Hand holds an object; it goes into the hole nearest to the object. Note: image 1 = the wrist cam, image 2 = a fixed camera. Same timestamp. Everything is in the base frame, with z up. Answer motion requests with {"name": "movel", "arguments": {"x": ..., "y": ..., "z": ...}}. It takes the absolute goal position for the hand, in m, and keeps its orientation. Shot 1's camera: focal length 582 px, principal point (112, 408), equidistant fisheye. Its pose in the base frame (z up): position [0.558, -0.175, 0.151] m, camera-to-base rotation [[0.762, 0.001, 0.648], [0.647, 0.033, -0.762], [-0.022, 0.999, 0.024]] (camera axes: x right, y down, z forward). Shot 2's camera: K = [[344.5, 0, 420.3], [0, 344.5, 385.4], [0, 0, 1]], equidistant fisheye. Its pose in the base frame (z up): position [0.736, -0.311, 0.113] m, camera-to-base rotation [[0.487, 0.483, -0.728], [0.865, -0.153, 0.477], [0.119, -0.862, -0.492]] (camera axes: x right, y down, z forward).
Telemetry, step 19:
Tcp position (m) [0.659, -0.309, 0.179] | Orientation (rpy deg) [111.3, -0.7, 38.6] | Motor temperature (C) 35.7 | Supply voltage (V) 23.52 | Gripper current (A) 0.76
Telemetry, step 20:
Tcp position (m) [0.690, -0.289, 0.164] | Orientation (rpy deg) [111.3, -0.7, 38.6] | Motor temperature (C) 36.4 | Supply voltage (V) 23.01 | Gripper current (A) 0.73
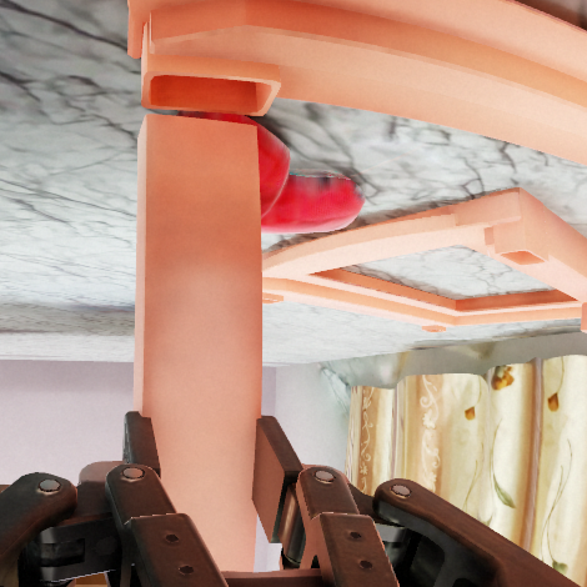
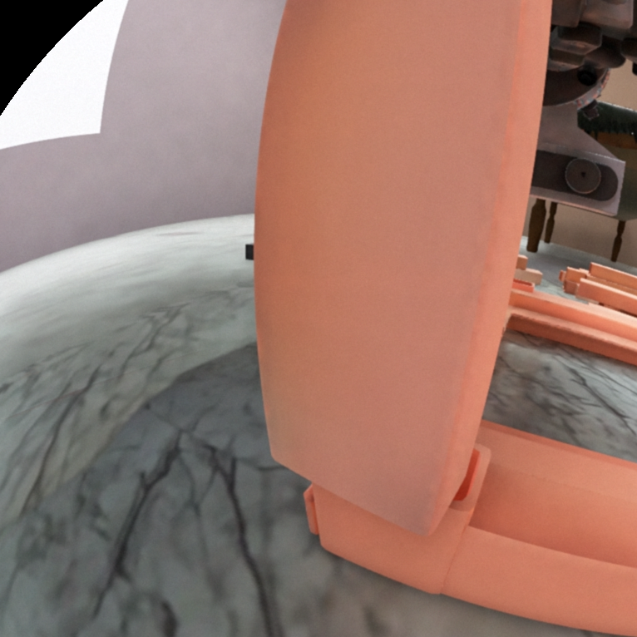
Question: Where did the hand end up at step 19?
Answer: [0.659, -0.309, 0.179]
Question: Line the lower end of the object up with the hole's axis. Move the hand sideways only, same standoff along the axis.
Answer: {"name": "movel", "arguments": {"x": 0.682, "y": -0.276, "z": 0.164}}
